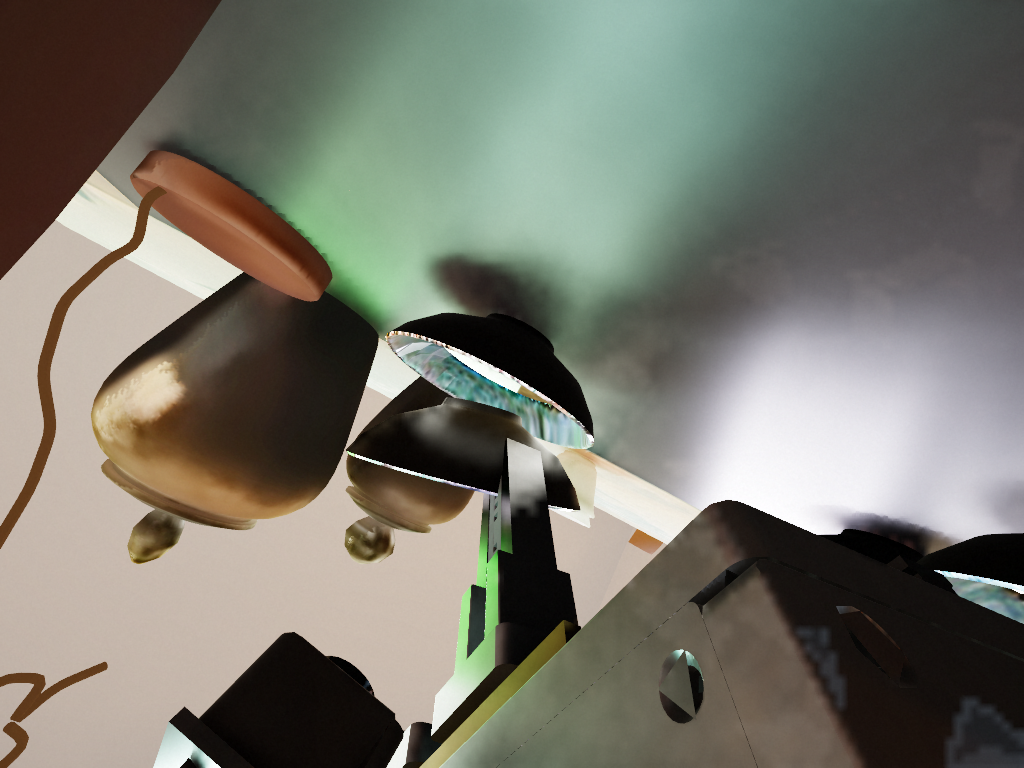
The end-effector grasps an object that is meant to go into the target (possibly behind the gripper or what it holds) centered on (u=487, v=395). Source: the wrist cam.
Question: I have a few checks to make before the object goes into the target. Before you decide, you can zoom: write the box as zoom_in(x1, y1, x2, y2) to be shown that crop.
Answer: zoom_in(260, 150, 660, 550)
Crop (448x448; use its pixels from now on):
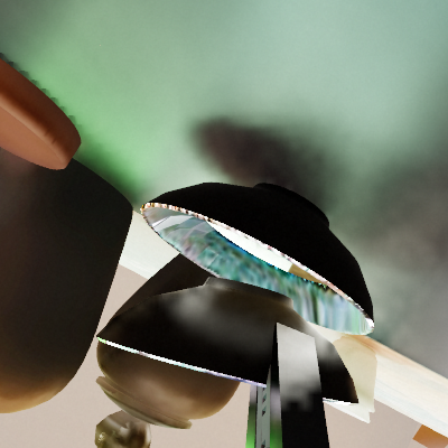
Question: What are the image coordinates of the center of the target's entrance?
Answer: (255, 275)
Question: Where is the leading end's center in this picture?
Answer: (250, 289)
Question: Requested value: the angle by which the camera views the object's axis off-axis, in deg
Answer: 84°
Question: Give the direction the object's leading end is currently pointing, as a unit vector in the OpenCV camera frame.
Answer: [0.25, -0.95, 0.17]
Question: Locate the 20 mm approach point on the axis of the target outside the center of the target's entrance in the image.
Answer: (226, 329)
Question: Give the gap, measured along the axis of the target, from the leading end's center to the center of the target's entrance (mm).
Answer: 5 mm
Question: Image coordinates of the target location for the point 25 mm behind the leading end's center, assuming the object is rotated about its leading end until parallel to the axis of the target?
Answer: (214, 357)
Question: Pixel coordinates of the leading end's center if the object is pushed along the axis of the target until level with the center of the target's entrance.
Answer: (257, 276)
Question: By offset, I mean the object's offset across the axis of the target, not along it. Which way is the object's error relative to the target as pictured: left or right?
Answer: Right
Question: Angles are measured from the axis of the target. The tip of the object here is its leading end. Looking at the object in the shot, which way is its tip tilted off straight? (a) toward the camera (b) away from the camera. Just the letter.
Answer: a
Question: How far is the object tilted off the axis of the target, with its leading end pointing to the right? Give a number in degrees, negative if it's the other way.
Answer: -13
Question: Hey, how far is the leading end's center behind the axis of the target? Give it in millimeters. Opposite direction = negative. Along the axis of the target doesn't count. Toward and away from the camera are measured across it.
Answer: 0
